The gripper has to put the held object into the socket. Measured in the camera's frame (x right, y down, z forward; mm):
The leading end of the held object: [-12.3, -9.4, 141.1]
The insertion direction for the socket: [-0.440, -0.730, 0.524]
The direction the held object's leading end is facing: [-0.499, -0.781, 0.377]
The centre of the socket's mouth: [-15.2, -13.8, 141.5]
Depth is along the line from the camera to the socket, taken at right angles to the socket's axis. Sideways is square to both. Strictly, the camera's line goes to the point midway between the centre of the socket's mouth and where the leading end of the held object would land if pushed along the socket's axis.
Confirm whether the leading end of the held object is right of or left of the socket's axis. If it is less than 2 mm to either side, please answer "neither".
neither

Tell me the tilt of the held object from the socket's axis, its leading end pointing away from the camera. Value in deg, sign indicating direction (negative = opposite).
-9

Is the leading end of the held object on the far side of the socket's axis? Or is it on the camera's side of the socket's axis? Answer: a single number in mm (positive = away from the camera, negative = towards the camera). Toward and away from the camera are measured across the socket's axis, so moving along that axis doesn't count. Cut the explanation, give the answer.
2.4

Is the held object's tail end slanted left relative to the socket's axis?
no
